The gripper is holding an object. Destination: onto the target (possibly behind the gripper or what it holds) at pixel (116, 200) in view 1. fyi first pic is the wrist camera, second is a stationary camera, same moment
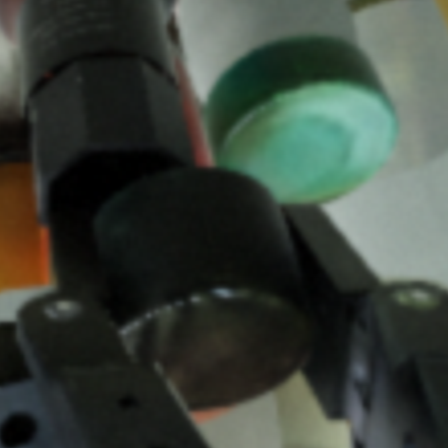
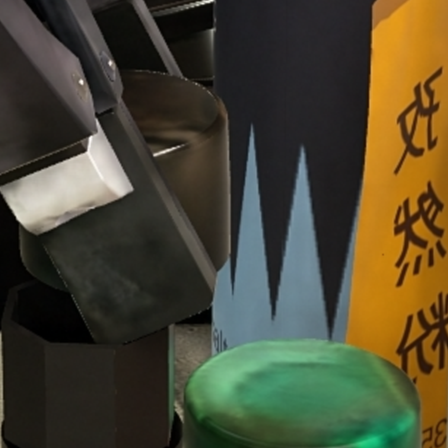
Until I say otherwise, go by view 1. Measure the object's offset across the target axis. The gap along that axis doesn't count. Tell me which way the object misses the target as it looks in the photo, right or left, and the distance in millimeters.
Right, 10.0 millimeters
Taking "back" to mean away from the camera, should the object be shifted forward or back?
forward
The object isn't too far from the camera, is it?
Yes, it is.
